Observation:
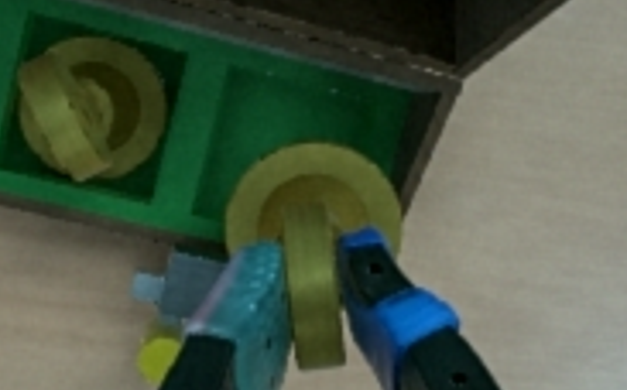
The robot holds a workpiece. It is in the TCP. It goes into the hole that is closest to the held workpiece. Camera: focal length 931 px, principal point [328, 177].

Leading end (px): [313, 225]
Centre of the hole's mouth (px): [285, 158]
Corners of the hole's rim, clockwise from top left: [228, 61], [379, 101], [340, 250], [189, 215]
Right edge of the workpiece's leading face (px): [400, 225]
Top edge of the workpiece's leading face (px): [313, 139]
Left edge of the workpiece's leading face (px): [227, 225]
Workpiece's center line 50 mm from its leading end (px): [313, 273]
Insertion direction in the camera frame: [-0.14, -0.11, 0.98]
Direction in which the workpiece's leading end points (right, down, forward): [-0.02, -0.12, 0.99]
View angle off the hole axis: 7 deg

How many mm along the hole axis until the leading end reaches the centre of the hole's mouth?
Hard to tell from nearly end-on: probably 35 to 62 mm. A look from the side would help.
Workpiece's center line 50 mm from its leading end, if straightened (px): [348, 269]

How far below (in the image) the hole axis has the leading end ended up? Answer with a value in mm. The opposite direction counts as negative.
11.8

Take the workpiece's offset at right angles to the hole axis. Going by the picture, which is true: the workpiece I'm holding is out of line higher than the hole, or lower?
lower

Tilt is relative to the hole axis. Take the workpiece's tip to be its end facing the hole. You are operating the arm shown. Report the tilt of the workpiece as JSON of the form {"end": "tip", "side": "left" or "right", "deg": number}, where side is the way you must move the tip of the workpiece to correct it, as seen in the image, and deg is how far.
{"end": "tip", "side": "left", "deg": 7}

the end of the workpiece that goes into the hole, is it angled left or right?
right

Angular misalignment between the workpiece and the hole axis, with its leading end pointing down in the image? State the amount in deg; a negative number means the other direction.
-1

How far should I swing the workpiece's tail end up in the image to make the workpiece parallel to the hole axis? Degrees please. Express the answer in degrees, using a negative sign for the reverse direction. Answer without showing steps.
1
